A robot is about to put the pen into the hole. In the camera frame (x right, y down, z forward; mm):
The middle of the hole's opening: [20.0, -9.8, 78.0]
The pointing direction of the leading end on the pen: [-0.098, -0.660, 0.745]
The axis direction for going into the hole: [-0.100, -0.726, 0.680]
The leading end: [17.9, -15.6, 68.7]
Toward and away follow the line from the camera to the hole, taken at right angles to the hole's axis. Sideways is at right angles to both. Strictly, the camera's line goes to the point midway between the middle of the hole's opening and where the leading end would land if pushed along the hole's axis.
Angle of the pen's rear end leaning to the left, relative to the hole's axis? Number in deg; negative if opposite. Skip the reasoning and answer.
-3

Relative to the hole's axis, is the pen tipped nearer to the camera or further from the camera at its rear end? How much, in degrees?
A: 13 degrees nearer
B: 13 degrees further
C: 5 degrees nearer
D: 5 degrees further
C

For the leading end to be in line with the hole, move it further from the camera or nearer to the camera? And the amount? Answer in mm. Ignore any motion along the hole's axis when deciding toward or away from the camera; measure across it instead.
10.5 mm further
